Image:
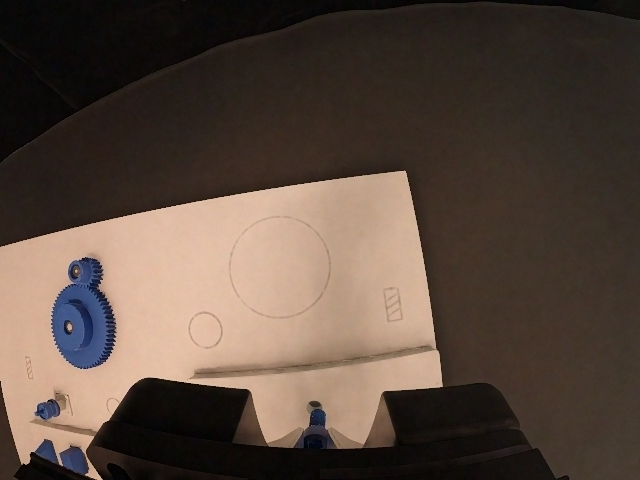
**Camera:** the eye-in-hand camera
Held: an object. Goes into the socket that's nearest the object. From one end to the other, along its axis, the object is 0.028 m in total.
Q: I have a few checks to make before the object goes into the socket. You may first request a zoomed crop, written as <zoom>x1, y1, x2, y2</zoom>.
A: <zoom>290, 370, 390, 470</zoom>
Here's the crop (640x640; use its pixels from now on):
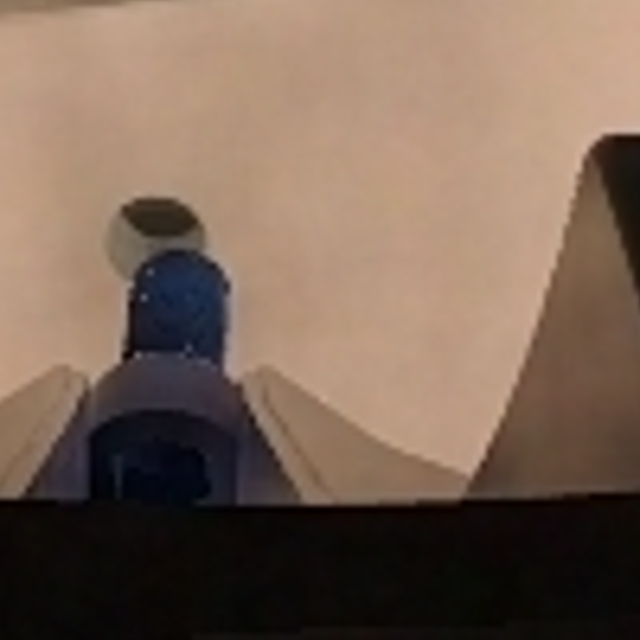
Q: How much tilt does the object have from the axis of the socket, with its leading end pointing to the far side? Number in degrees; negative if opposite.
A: -10.5
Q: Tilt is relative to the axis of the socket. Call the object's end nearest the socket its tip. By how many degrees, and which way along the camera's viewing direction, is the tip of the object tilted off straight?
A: 10.5° toward the camera
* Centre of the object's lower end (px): [180, 286]
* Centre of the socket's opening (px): [155, 243]
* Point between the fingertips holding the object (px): [155, 411]
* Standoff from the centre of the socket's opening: 8.8 mm
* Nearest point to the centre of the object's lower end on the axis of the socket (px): [150, 276]
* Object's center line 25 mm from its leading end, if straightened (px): [166, 400]
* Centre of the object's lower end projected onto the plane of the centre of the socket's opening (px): [184, 252]
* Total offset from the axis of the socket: 2.7 mm
